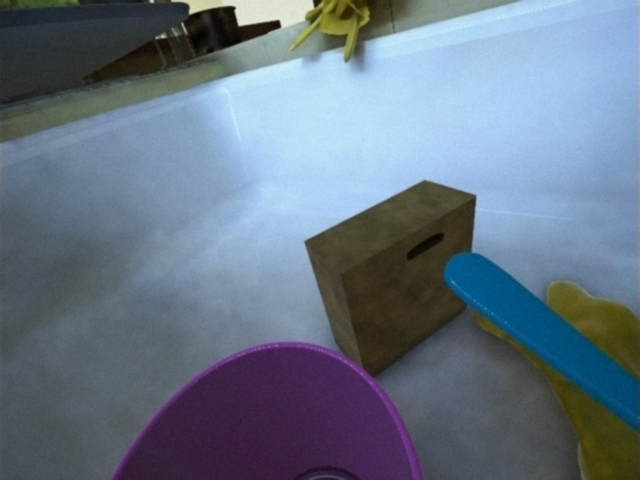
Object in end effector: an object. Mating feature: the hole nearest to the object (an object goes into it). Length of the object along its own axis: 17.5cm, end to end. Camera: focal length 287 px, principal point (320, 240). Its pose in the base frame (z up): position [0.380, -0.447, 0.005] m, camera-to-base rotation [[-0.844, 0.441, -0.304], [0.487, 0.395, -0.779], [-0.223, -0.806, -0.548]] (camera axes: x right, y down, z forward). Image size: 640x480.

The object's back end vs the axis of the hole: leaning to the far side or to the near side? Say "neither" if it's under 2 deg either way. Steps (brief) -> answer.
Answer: If it were straight, the object would be seen about 61° from end-on
It's seen about 76° from end-on
Its back end leans 76 - 61 = 15° to the far side, so its leading end points to the near side
Answer: far side
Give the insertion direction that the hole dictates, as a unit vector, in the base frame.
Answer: [0.00, -1.00, 0.00]
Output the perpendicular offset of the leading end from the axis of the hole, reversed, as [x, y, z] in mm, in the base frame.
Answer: [-0.2, 0.0, -0.4]
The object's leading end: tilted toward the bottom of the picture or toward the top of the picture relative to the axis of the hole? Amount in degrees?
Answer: 10 deg up
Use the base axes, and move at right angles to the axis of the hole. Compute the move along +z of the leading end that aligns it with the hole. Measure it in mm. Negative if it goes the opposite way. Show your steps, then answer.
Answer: Move toward the bottom of the picture ≈ 0.1 mm, along [0.73, 0.00, -0.69]
Move to the far side ≈ 0.4 mm, along [-0.69, 0.00, -0.73]
z: 0.1 × -0.69 + 0.4 × -0.73 = -0.4 mm
Answer: -0.4
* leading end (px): (451, 258)
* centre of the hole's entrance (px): (425, 245)
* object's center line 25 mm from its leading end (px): (504, 299)
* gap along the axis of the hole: 14.9 mm
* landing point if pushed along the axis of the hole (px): (425, 244)
